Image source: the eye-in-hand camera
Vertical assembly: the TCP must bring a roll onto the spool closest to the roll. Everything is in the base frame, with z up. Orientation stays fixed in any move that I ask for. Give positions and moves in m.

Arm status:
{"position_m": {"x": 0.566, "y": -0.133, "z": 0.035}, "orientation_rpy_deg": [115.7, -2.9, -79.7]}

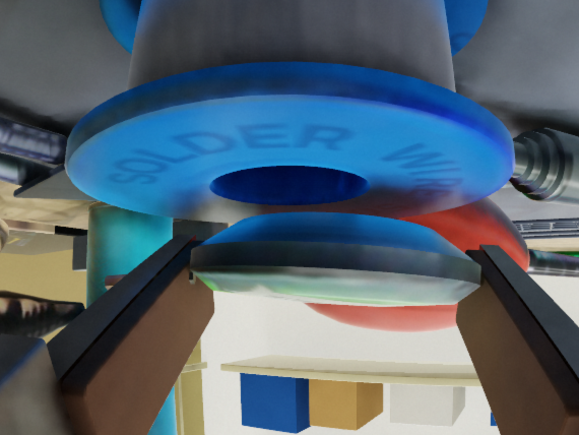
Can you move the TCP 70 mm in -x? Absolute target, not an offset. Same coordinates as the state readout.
{"x": 0.496, "y": -0.133, "z": 0.035}
